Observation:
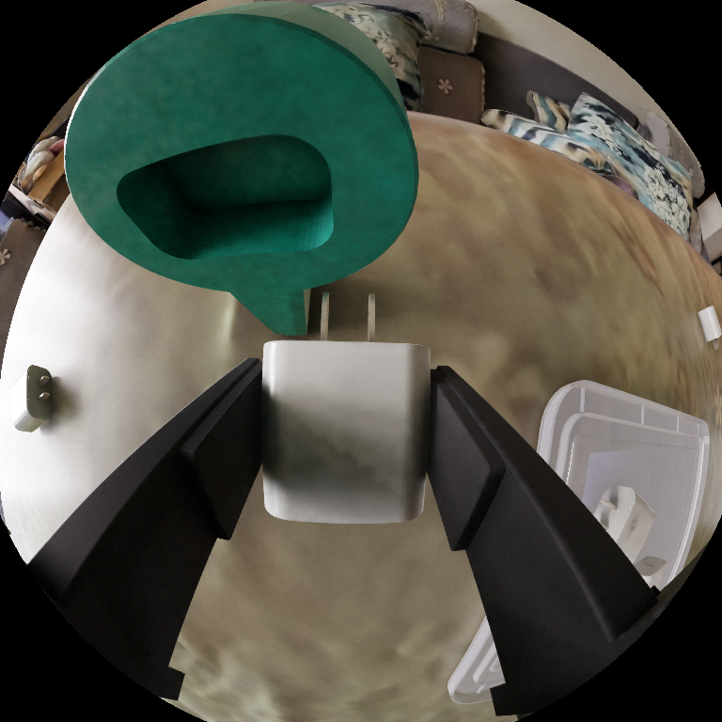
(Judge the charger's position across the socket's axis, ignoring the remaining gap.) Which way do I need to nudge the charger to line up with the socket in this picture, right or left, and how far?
Left, 34.1 mm

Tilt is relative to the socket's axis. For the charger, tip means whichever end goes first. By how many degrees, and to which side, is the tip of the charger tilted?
2° to the left

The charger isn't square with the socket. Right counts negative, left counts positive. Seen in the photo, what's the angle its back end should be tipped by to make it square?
2°

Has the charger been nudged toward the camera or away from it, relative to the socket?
Away from it

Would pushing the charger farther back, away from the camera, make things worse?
Yes

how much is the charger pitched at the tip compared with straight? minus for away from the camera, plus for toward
+8°
